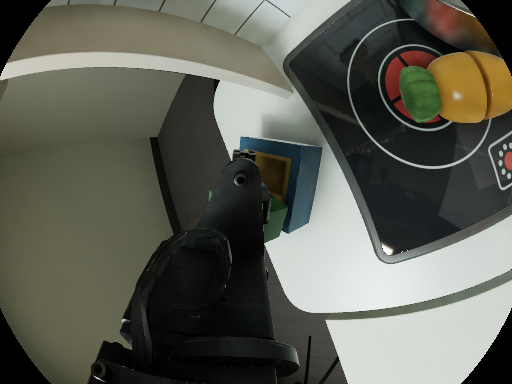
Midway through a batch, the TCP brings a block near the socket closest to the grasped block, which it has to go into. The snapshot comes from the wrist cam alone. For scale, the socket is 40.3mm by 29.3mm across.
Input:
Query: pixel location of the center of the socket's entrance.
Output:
[263, 175]

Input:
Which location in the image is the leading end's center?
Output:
[266, 208]

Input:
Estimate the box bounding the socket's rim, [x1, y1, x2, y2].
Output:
[244, 152, 286, 201]

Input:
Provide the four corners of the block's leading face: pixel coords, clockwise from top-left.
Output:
[254, 181], [288, 207], [279, 236], [249, 209]

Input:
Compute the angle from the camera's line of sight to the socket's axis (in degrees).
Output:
43

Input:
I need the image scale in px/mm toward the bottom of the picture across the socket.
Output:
1.3

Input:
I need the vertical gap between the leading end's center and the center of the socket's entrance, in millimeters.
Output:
7.0

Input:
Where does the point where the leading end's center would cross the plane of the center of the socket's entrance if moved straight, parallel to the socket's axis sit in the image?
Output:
[272, 206]

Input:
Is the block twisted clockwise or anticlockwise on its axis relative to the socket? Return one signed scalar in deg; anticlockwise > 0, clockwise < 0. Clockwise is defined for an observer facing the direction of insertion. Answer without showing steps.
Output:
-11

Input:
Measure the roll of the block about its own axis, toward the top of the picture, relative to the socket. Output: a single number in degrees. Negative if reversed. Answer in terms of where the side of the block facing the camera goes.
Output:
-11

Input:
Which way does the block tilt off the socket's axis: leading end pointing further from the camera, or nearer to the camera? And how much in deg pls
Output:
8 degrees nearer

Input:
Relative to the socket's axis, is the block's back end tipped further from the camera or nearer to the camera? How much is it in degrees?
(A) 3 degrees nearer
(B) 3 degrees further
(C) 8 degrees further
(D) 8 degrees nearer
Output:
C

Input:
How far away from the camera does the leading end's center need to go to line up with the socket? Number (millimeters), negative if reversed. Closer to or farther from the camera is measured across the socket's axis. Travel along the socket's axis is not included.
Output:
2.8

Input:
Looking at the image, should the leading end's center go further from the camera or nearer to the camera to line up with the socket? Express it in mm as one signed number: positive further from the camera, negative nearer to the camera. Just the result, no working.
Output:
2.8
